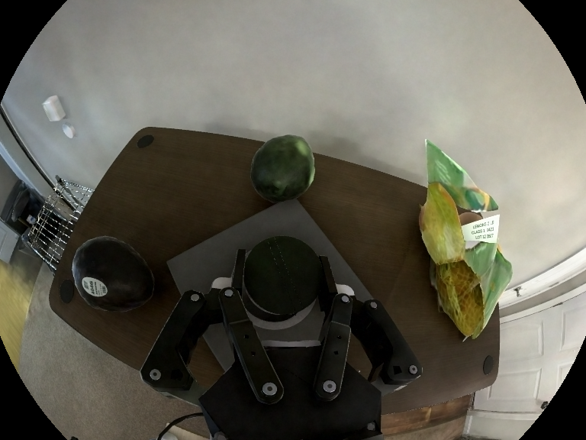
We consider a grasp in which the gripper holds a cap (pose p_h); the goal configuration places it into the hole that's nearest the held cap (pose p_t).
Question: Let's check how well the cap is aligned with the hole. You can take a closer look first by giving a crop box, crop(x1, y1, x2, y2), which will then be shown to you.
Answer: crop(190, 210, 350, 370)
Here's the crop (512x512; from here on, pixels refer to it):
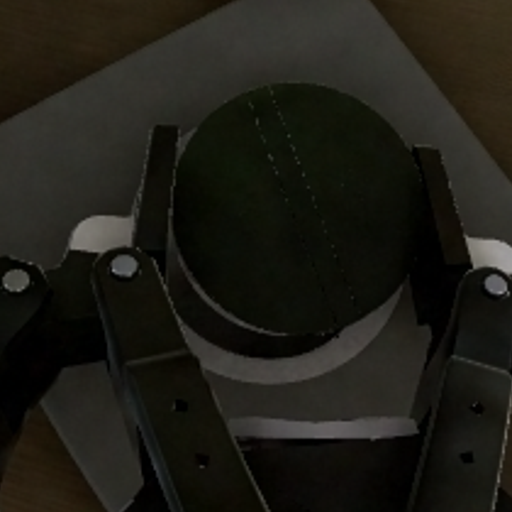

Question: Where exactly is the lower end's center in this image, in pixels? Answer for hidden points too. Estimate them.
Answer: (287, 220)

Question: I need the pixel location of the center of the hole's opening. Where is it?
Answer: (269, 241)

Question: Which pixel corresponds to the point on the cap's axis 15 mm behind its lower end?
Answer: (296, 209)

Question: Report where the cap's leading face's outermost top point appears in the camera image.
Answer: (291, 112)

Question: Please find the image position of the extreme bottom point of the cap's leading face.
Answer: (284, 335)

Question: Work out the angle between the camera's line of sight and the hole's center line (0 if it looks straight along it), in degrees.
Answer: 12.0

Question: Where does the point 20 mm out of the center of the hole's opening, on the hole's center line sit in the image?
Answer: (274, 223)

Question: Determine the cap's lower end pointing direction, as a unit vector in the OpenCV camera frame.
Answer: [-0.19, 0.42, 0.89]

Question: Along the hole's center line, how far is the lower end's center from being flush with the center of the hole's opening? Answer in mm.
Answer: Can't tell exactly from nearly end-on: about 3 to 21 mm. A look from the side would help.

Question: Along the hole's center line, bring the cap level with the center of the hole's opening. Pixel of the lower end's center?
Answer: (285, 225)

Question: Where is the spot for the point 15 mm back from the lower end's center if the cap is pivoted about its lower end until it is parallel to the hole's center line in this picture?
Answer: (293, 205)

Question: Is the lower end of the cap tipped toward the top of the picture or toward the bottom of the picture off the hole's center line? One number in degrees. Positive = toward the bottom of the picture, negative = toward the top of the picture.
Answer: -3.7

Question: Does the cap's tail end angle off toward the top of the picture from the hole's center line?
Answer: No

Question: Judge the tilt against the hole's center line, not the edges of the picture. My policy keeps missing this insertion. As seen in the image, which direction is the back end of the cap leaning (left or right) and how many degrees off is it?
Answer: Right, 2.7 degrees

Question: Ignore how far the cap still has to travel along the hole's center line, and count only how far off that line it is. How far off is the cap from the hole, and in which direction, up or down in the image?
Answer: 4.3 mm up

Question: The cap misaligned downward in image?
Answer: No
